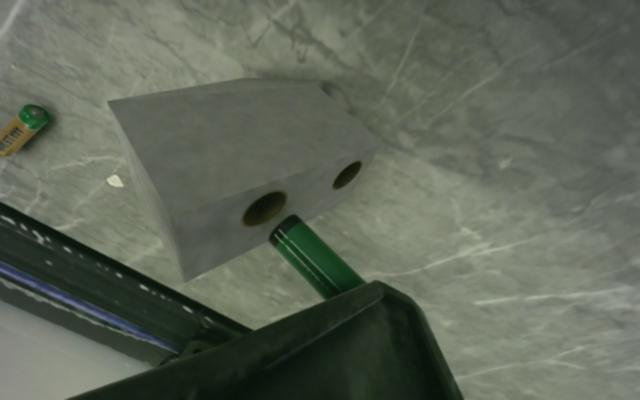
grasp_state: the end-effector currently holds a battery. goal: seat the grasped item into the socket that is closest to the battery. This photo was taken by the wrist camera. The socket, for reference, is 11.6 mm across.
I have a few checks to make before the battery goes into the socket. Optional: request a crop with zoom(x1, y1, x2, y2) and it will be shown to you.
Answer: zoom(170, 130, 380, 340)
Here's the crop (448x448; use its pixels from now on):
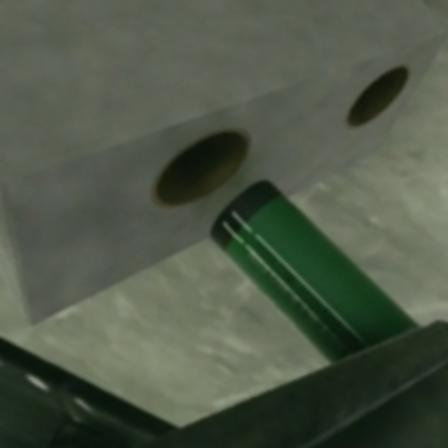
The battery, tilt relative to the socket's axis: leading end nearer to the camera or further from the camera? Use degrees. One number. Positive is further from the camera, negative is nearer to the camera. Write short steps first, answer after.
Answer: If it were straight, the battery would be seen about 69° from end-on
It's seen about 75° from end-on
Its back end leans 75 - 69 = 6° further from the camera, so its leading end points nearer to the camera
=> -6
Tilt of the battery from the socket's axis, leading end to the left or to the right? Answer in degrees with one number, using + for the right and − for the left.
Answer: -8
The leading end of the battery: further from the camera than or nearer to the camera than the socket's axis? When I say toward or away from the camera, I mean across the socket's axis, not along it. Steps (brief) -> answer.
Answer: Leading end at [236, 206], socket at [203, 169]
Gap along the axis ≈ 3.2 mm
Pushed straight in, it lands at [222, 187]
Its miss has a component of 26.0 px further from the camera
Scale that way ≈ 3.6 px/mm
Offset = 26.0 / 3.6 = 7.2 mm
=> further
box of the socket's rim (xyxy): [156, 131, 246, 204]
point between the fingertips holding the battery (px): [359, 351]
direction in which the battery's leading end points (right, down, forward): [-0.72, -0.66, 0.22]
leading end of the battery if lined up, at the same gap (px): [219, 190]
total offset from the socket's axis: 7.2 mm
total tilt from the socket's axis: 10°
